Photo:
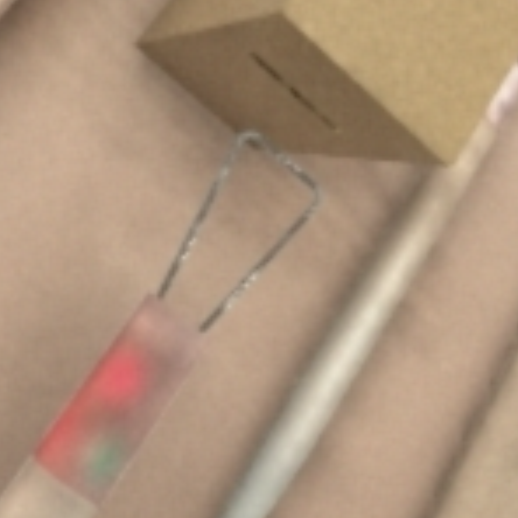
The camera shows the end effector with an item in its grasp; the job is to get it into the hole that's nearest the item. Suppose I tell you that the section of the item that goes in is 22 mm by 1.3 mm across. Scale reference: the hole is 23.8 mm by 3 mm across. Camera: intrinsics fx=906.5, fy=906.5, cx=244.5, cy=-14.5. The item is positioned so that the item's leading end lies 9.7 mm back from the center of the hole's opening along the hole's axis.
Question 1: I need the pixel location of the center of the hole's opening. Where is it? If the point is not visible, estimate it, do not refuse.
[295, 93]

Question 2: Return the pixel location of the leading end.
[288, 158]

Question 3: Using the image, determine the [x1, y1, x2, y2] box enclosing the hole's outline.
[247, 52, 342, 132]

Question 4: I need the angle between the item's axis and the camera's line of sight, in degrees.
77 degrees

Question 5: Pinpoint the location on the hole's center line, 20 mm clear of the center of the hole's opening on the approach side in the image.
[235, 178]

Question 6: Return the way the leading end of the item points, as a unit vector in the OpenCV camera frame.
[0.58, -0.74, 0.34]

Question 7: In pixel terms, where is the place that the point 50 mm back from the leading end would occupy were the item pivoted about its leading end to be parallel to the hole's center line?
[129, 391]

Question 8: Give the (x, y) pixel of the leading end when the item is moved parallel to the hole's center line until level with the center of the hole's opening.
[315, 119]

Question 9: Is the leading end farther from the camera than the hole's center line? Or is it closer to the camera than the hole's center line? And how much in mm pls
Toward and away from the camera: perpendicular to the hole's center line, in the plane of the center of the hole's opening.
Unclear from this view: probably between 4.0 mm farther and 14.0 mm farther. I'd look again from closer, or from another side.

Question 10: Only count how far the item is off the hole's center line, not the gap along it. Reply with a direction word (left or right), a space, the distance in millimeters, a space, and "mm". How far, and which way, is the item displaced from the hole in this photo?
right 6.0 mm

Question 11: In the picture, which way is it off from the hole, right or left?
right

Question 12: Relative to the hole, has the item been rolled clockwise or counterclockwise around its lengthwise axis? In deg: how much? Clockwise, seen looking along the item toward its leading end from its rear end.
0 degrees
